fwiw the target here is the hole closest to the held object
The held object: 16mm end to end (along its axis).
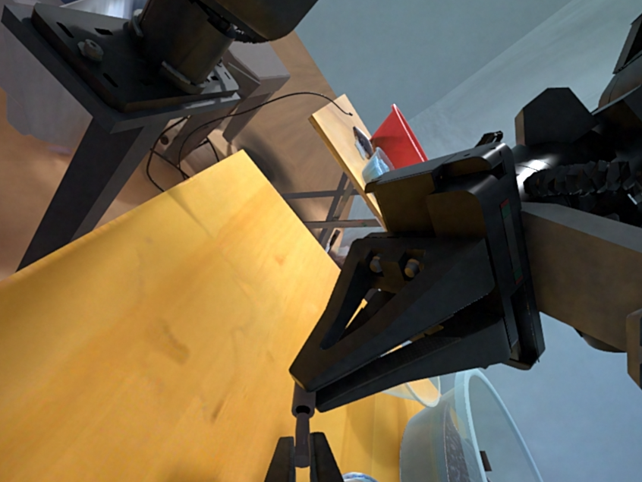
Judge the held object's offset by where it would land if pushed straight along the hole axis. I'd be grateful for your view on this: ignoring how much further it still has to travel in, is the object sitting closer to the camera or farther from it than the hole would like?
farther

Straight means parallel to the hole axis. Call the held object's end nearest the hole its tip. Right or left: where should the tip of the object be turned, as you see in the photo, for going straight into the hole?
right

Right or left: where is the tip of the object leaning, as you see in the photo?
left

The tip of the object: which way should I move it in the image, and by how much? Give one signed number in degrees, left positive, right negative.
-4°
